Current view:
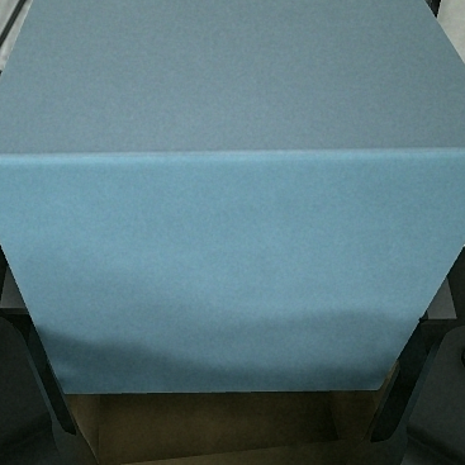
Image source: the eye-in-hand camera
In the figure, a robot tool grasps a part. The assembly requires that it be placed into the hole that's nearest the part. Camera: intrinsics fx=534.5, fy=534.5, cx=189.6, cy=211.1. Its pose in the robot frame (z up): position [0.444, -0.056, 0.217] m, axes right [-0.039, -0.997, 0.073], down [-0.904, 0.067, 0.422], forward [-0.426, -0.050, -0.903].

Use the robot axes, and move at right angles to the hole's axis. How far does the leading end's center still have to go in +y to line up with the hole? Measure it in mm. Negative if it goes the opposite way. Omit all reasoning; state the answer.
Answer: 0.7
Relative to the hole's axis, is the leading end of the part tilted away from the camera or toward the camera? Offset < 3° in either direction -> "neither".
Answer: neither
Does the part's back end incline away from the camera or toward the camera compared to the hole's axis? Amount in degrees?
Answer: away, 1°
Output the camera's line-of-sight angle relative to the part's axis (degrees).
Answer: 37°
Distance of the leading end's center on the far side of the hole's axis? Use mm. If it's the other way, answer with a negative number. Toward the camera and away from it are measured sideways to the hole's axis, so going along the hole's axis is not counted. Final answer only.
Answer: 3.5
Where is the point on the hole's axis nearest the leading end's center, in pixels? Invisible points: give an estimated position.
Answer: [215, 278]
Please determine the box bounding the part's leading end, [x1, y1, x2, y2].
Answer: [63, 174, 380, 396]
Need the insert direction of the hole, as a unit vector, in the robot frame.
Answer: [-0.92, 0.00, -0.40]
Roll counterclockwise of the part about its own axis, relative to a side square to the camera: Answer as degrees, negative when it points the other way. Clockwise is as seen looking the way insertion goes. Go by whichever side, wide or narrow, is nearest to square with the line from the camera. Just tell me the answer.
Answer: 3
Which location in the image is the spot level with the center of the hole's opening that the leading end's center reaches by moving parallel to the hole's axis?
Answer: [214, 305]
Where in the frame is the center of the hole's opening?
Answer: [213, 315]
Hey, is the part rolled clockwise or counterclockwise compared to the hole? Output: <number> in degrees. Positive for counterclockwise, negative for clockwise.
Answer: -6
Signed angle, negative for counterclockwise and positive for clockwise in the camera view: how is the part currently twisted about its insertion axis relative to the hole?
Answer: 6°
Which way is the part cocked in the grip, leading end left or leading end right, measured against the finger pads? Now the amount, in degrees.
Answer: right, 1°
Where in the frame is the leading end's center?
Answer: [216, 267]
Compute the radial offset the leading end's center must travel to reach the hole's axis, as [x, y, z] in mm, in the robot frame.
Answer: [-1.4, 0.7, 3.1]
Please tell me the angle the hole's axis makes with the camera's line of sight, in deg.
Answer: 30°
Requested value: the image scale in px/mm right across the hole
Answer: 3.5
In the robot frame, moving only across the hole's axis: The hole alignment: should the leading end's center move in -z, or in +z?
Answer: +z
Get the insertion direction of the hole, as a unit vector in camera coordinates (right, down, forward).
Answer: [0.01, 0.66, 0.75]
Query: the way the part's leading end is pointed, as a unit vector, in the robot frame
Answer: [-0.93, -0.01, -0.38]
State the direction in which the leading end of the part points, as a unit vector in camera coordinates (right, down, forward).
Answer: [0.02, 0.68, 0.73]
